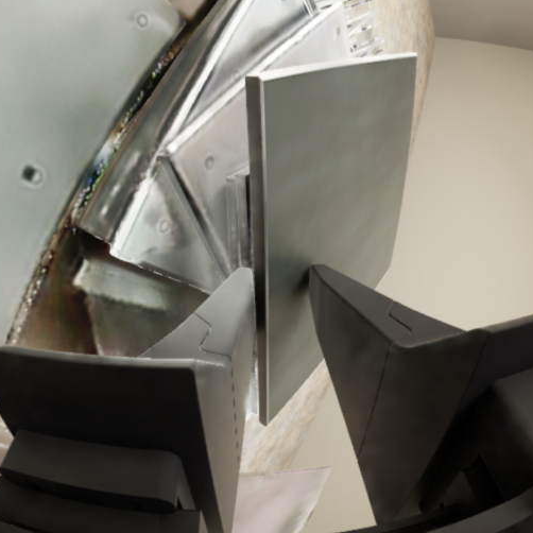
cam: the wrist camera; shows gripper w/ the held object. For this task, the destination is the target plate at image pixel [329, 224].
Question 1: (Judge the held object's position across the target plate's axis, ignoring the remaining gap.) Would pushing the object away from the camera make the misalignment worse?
No
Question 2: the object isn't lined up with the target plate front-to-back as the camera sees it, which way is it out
forward, toward the camera
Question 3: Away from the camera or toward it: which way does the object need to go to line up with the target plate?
away
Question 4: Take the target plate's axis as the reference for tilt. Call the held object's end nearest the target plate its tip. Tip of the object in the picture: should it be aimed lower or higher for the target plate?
lower
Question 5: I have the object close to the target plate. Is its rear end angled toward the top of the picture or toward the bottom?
Bottom
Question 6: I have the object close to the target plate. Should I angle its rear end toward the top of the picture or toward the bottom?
Top
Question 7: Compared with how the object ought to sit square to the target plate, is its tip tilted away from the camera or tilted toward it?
Away from the camera
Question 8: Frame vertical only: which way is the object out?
Toward the top
